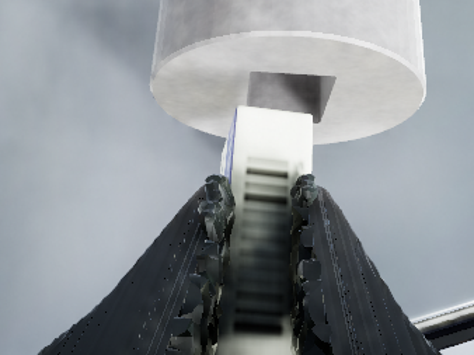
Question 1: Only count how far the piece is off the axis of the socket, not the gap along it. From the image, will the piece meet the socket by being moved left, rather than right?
No
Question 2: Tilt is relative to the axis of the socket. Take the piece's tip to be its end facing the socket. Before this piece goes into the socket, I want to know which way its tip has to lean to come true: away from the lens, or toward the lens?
Toward the lens
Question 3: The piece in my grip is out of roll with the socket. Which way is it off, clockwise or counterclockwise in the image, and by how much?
Clockwise, by 6°.
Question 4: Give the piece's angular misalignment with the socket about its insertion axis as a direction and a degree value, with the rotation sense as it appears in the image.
clockwise 6 deg
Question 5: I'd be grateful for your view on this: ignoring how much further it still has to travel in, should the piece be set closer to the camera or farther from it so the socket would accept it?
farther
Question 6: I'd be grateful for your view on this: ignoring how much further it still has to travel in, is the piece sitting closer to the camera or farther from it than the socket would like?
closer
